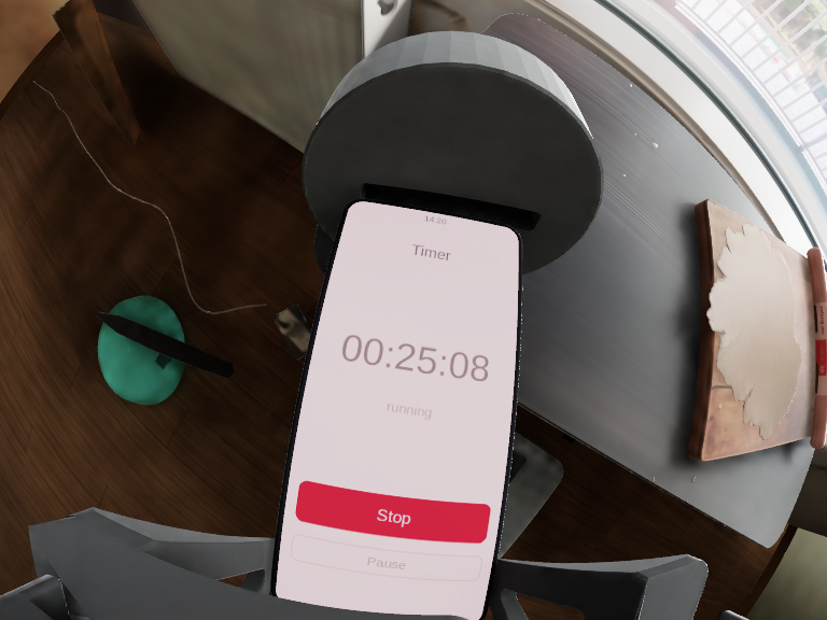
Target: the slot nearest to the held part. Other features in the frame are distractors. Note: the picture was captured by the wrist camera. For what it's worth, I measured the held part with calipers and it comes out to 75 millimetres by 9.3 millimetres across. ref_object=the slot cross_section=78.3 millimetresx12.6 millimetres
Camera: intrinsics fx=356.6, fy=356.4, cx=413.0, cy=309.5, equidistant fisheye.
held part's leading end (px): [435, 214]
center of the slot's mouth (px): [451, 206]
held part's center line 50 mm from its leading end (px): [420, 326]
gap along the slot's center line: 4 mm
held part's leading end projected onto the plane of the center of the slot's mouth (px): [435, 207]
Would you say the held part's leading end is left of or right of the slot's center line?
left
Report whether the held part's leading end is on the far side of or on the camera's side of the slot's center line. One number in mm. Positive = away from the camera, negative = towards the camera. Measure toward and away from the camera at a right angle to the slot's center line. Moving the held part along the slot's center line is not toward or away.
2
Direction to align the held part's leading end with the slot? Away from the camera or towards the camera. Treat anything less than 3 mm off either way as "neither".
neither
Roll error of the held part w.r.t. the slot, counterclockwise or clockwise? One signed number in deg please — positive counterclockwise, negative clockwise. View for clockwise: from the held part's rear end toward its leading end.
0
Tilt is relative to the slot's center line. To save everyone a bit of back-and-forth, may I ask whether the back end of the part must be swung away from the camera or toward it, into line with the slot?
Toward
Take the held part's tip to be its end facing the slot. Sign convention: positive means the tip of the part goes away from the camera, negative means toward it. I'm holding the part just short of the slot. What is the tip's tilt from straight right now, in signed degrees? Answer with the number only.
-7
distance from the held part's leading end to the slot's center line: 7 mm
